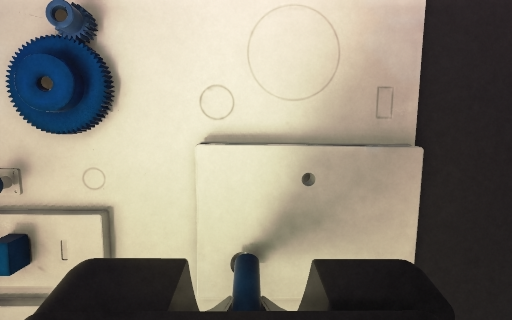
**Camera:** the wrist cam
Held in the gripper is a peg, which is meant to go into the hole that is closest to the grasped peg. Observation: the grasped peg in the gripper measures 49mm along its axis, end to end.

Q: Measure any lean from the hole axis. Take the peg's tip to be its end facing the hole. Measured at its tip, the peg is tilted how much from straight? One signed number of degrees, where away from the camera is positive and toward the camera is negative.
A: -13.6°
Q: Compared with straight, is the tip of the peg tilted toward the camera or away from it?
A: The tip is tilted 13.6° toward the camera.
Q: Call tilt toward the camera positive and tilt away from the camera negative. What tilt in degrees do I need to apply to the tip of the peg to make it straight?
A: -13.6°
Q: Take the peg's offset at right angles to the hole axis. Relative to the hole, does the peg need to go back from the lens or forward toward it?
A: Back from the lens, 3.8 mm.
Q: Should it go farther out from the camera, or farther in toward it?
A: Farther out from the camera, 3.8 mm.
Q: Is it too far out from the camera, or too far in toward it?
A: Too far in toward the camera, 3.8 mm.
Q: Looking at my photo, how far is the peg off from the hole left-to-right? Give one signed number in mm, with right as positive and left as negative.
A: +3.5 mm
